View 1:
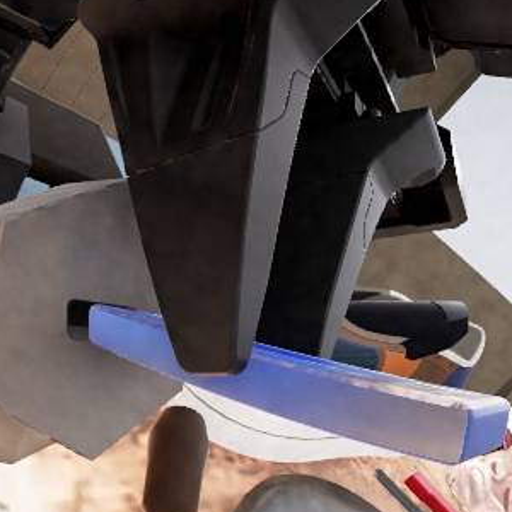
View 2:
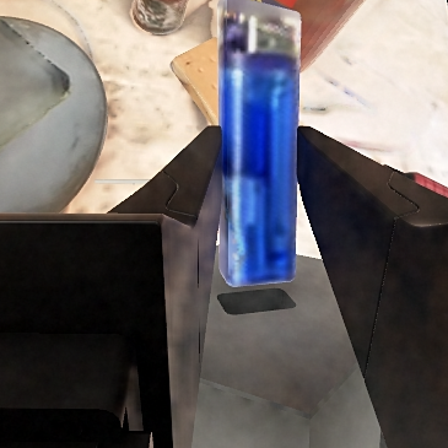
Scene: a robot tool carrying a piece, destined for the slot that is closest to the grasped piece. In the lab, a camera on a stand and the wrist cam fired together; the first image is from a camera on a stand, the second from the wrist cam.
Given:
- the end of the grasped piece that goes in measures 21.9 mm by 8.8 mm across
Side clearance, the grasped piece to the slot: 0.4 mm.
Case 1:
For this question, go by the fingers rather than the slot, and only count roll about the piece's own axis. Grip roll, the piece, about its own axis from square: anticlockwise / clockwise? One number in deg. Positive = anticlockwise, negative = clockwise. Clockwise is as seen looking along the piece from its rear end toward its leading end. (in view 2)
9
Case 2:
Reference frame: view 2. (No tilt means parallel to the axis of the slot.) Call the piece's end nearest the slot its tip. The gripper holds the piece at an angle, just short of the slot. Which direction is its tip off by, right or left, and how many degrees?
Right, 2 degrees
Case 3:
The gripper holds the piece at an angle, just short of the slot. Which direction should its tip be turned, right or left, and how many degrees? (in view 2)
Left, 2 degrees
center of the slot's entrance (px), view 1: [104, 323]
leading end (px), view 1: [121, 327]
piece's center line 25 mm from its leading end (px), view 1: [195, 352]
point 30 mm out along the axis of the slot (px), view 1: [184, 350]
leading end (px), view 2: [256, 278]
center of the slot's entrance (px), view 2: [256, 300]
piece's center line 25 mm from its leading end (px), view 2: [257, 196]
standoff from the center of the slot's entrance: 0.007 m
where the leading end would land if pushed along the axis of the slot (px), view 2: [255, 301]
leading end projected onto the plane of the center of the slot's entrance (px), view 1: [105, 321]
